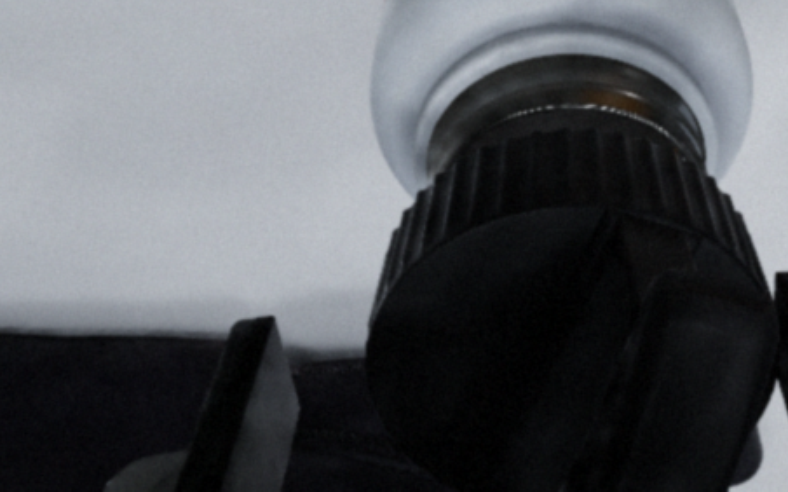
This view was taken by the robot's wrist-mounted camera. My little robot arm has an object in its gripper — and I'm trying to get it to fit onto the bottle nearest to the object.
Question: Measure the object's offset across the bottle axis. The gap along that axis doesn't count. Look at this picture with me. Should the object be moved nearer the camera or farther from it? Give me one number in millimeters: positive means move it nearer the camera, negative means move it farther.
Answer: -6.4 mm
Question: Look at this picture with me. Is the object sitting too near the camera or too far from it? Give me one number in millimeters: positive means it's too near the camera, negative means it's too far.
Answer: +6.4 mm
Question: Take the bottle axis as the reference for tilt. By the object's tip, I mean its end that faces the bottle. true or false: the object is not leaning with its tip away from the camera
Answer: false
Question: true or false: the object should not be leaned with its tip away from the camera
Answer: true
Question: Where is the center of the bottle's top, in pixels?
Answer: (569, 212)
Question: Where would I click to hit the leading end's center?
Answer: (571, 283)
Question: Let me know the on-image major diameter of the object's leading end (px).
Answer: 371 px
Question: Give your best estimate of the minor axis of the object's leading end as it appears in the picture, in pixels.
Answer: 289 px
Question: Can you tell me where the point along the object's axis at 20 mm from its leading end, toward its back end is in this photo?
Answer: (575, 361)
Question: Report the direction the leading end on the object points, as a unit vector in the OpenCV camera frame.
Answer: [-0.06, -0.48, 0.88]
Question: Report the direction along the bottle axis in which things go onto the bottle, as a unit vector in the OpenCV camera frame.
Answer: [-0.07, -0.59, 0.80]
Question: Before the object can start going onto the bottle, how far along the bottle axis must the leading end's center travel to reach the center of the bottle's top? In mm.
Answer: 25.3 mm
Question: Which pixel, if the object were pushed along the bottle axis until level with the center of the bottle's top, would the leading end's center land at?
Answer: (565, 190)
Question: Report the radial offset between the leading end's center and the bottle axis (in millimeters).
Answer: 6.5 mm
